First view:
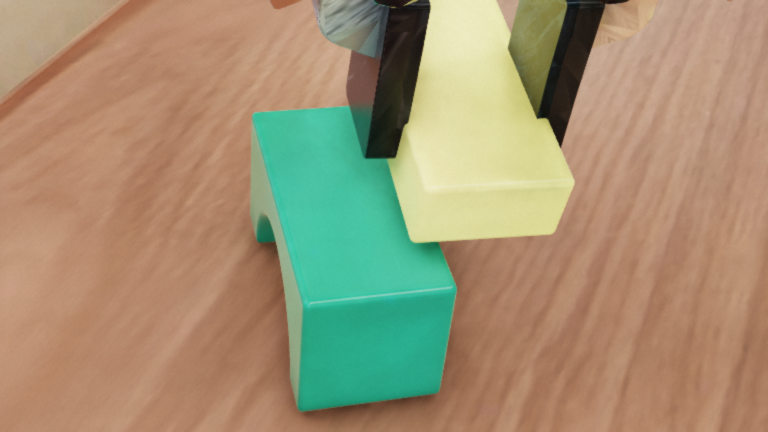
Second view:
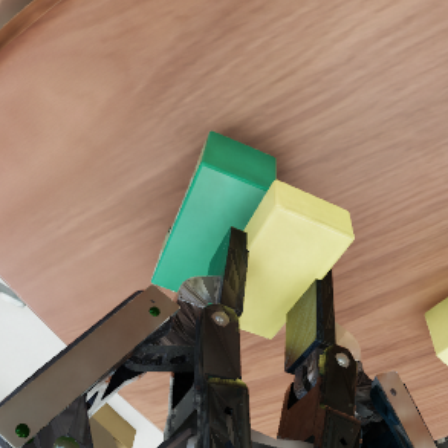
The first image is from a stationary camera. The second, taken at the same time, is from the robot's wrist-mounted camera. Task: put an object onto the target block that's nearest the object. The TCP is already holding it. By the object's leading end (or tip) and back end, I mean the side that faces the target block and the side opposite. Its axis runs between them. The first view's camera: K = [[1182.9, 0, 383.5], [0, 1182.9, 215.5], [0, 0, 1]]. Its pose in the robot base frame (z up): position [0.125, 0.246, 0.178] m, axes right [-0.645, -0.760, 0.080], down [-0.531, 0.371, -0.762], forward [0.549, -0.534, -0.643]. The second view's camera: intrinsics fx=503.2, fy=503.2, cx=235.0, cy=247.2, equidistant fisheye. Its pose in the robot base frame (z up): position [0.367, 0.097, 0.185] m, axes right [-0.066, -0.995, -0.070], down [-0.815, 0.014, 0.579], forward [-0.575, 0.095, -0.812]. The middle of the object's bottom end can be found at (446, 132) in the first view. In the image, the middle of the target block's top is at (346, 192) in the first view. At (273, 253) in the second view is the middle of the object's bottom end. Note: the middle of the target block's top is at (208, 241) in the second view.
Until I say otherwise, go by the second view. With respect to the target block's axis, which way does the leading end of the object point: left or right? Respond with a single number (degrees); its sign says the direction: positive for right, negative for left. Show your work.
Leading end at (273, 253)
10 mm back along its center line: (272, 272)
If it were straight, that would be at (272, 269)
The difference has a component of 0.3 px left
At about 2.84 px/mm, that's 0.3 / 2.84 = 0.1 mm
Its back end leans asin(0.1 / 10) = 1° that way, so its leading end points right
So: 1
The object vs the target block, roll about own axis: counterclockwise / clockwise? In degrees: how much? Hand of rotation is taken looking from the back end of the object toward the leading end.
1° clockwise
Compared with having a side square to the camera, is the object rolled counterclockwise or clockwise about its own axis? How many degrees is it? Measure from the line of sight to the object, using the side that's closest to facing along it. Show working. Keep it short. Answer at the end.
Across its leading end, its midline runs from (237, 239) to (307, 266)
Square to the camera, that would run from (234, 251) to (312, 255)
So it's rolled about 25° clockwise
So: 25° clockwise
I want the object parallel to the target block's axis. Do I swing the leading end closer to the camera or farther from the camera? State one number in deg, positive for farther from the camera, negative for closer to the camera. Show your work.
Leading end at (273, 253)
10 mm back along its center line: (272, 272)
If it were straight, that would be at (272, 269)
The difference has a component of 2.6 px farther from the camera
At about 2.25 px/mm, that's 2.6 / 2.25 = 1.2 mm
Its back end leans asin(1.2 / 10) = 7° that way, so its leading end points closer to the camera
So: 7
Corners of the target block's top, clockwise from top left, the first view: (251, 109), (384, 100), (458, 289), (300, 305)
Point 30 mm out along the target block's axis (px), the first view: (356, 64)
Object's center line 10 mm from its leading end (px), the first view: (455, 95)
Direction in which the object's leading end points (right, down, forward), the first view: [-0.13, 0.69, 0.72]
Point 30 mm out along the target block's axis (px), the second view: (197, 293)
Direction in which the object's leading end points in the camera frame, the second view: [0.09, -0.67, 0.74]
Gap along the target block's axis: 5.4 mm
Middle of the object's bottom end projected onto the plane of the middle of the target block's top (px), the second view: (273, 244)
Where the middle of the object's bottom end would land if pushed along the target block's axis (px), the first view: (443, 153)
